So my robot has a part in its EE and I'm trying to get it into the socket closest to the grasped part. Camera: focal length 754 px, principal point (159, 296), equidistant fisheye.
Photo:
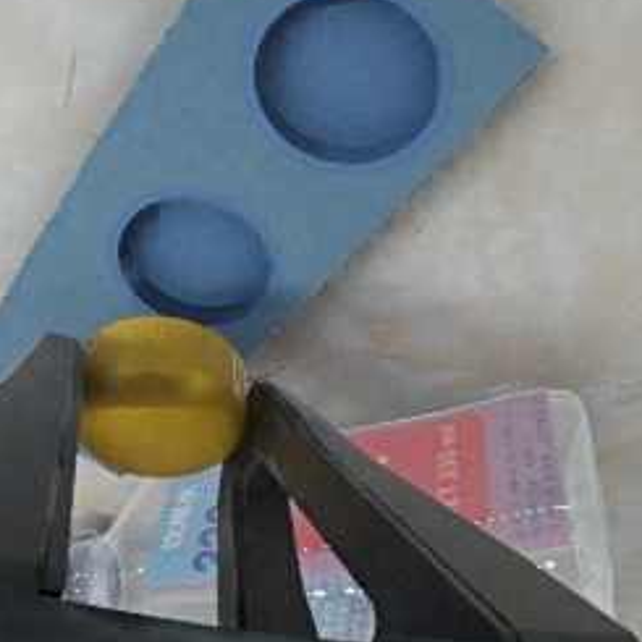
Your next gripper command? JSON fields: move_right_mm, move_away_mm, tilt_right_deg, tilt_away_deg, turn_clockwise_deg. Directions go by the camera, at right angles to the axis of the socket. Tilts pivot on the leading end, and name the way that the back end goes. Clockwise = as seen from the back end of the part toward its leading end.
{"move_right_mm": -1.2, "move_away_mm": -2.1, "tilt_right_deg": -11, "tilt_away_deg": 2, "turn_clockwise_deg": 0}
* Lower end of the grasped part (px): (159, 380)
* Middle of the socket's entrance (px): (193, 265)
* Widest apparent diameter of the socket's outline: 157 px
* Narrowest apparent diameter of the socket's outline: 124 px
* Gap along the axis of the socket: 31 mm
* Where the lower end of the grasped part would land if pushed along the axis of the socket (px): (196, 275)
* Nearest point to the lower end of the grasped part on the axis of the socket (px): (155, 370)
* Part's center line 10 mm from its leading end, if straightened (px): (144, 422)
